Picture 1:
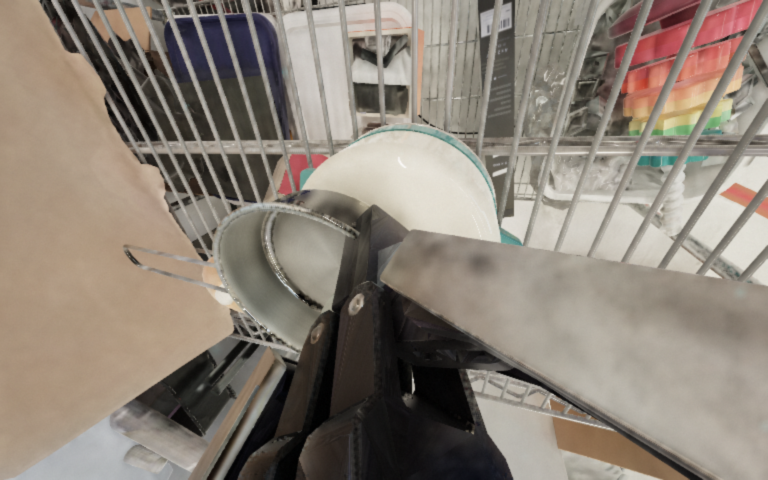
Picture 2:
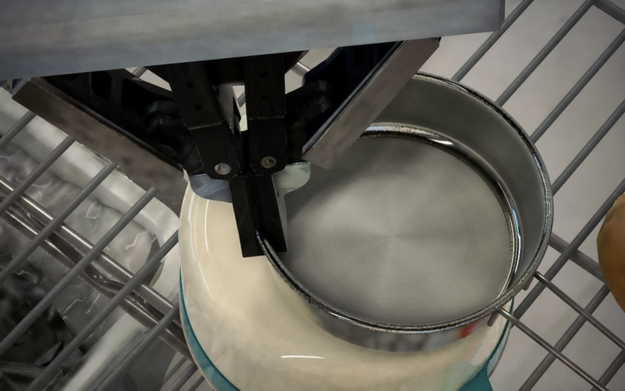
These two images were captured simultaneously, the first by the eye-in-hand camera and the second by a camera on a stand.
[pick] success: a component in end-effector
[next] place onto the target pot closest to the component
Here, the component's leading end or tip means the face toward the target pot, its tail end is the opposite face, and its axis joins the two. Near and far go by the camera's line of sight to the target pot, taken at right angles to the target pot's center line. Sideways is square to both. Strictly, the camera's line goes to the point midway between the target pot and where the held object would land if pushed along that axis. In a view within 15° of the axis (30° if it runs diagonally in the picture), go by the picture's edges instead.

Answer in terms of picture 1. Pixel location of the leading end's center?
(340, 264)
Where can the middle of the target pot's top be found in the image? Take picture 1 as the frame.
(384, 259)
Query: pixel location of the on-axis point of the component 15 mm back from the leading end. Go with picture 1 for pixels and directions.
(326, 284)
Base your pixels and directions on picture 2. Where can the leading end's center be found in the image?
(393, 238)
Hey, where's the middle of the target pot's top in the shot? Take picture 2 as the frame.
(351, 217)
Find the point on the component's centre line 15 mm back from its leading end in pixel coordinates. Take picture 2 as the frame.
(397, 216)
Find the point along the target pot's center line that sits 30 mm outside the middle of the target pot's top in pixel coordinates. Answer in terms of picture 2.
(354, 173)
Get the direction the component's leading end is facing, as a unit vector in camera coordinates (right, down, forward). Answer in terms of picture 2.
[-0.07, 0.51, 0.86]
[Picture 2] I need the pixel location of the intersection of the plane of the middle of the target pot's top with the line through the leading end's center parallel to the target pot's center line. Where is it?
(390, 258)
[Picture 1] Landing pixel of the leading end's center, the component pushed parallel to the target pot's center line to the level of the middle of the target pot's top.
(350, 250)
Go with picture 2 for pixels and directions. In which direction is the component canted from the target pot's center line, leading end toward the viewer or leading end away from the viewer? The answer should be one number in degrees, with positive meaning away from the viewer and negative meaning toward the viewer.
-1
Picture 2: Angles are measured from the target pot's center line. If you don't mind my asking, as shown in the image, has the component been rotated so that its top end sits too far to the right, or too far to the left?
Its top end sits 3° too far to the right.
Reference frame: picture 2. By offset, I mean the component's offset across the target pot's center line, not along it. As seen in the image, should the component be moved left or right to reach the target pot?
Left
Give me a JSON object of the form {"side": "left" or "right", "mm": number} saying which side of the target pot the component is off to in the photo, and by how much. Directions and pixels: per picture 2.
{"side": "right", "mm": 15}
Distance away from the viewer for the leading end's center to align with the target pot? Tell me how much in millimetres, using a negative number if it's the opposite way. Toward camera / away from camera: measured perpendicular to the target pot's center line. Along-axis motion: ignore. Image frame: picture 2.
15
